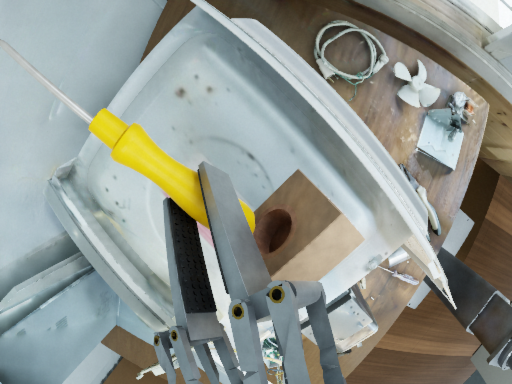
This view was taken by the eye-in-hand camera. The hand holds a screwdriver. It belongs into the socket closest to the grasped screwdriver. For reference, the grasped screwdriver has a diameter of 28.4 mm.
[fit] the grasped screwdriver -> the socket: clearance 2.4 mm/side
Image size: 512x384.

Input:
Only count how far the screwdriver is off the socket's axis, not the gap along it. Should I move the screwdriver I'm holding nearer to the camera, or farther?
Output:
I should move it nearer.
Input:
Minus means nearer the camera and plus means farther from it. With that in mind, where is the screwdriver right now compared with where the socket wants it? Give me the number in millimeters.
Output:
+16 mm
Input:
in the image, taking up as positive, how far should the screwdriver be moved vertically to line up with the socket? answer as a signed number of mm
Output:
+9 mm
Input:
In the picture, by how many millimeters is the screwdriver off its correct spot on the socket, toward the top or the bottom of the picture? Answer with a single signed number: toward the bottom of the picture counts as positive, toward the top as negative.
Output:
+9 mm
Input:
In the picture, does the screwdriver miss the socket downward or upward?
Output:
It misses downward in the picture.
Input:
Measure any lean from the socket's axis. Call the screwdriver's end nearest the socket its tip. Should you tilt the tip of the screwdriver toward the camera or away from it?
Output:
away
